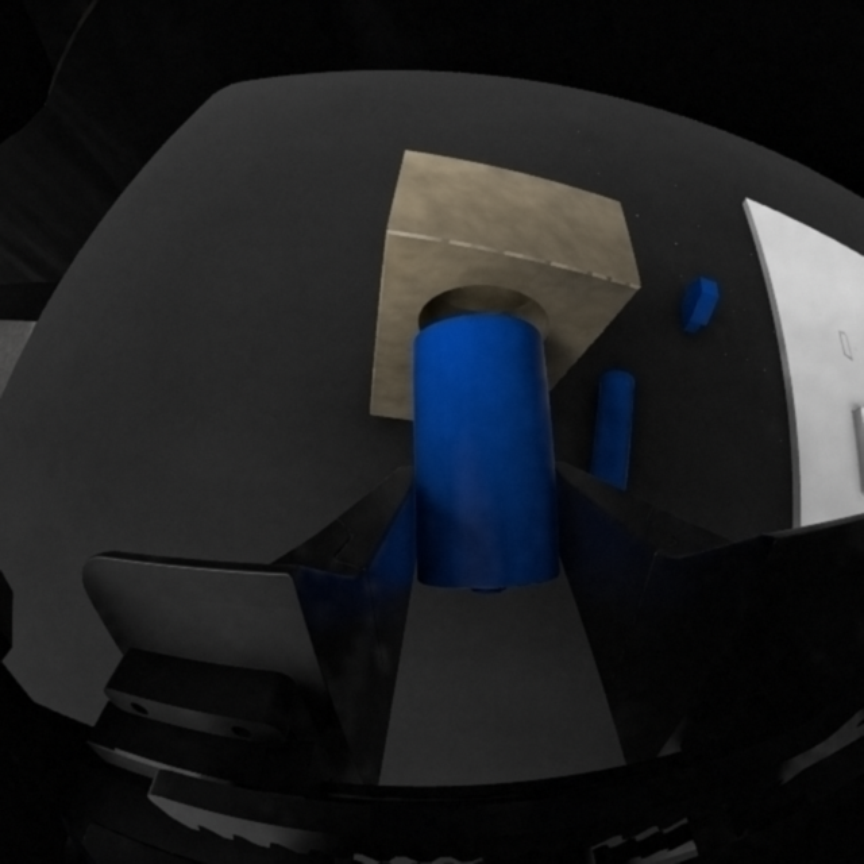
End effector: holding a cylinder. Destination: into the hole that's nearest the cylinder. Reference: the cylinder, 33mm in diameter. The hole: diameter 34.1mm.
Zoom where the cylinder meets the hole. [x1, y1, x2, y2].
[90, 120, 620, 650]
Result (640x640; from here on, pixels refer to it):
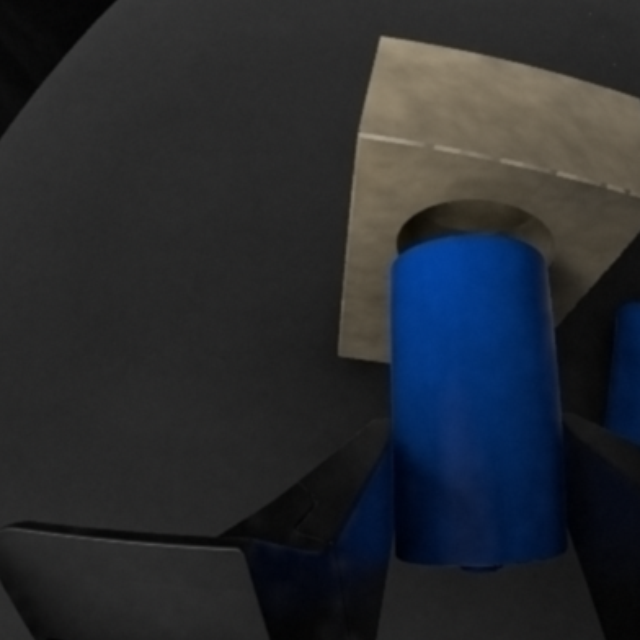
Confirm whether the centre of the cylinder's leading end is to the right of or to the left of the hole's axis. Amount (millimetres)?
1.5 mm left
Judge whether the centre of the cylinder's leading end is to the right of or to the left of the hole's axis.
left
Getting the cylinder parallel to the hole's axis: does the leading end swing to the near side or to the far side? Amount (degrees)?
9° to the far side
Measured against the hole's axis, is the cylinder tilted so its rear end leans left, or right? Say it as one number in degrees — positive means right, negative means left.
+6
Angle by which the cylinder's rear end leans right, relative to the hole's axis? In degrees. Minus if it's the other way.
+6
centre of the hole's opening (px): (475, 251)
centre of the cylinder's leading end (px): (467, 269)
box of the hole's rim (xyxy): [396, 199, 555, 291]
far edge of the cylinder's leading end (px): (465, 297)
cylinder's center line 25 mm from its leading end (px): (474, 385)
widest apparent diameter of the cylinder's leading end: 157 px
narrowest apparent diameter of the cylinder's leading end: 64 px
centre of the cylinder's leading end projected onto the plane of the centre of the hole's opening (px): (468, 251)
